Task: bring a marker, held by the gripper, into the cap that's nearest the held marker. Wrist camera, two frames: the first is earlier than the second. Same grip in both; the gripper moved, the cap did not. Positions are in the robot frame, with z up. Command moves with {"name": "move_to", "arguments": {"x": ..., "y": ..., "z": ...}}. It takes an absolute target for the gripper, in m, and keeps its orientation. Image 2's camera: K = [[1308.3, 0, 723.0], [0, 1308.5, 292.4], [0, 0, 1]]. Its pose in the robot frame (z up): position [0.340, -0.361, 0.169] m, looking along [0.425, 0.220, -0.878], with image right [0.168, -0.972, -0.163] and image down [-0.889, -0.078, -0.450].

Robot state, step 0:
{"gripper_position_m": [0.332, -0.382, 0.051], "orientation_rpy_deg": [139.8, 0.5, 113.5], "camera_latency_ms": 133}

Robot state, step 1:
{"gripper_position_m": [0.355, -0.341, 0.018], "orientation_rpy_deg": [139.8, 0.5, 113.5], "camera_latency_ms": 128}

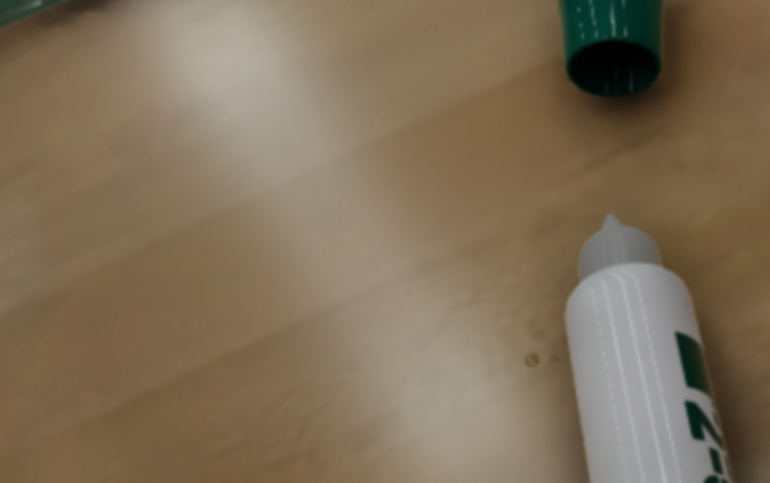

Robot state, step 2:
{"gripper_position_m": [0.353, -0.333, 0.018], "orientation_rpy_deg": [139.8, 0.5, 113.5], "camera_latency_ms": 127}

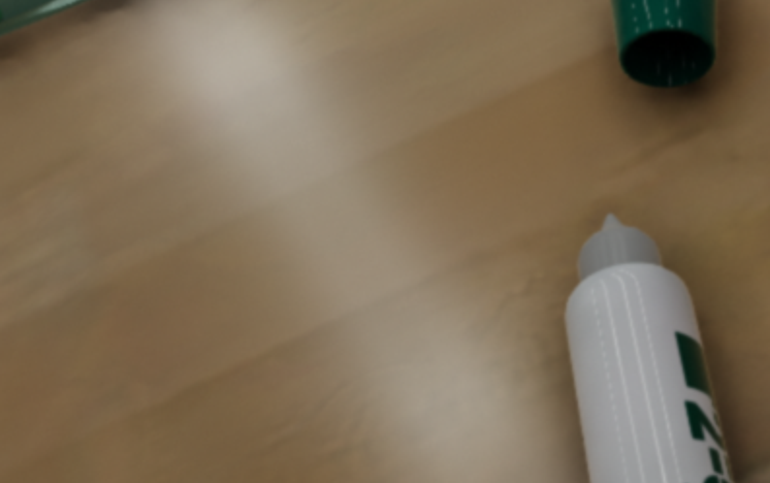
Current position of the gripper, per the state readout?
[0.353, -0.333, 0.018]
